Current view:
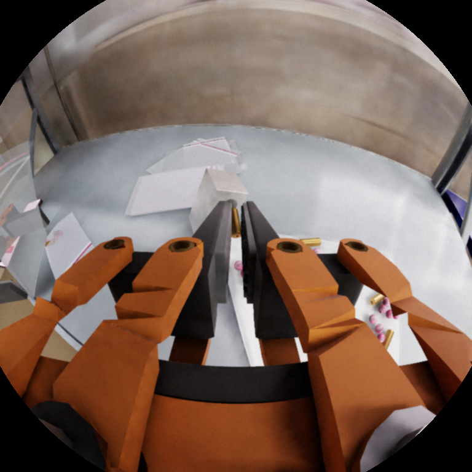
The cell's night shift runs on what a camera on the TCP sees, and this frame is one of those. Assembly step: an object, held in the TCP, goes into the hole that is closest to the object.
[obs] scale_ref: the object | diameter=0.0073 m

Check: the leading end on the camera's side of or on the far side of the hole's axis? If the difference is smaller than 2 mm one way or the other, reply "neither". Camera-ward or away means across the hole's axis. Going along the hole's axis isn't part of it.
Camera's side
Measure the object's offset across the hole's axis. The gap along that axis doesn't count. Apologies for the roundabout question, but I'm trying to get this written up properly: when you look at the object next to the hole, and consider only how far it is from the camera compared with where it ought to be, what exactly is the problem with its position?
It's too close to the camera
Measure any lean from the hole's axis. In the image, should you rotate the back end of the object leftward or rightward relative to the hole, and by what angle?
Rightward, 13.8°
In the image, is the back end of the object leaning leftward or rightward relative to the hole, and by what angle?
Leftward, 13.8°
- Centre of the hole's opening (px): (228,206)
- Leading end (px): (232,210)
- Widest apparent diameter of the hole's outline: 18 px
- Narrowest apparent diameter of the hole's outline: 12 px
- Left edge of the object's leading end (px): (226,211)
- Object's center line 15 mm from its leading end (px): (235,230)
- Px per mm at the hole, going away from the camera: 0.9
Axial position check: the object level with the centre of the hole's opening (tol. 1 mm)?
No
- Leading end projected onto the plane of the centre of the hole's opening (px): (227,200)
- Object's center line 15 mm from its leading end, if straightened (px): (240,226)
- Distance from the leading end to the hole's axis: 5.5 mm
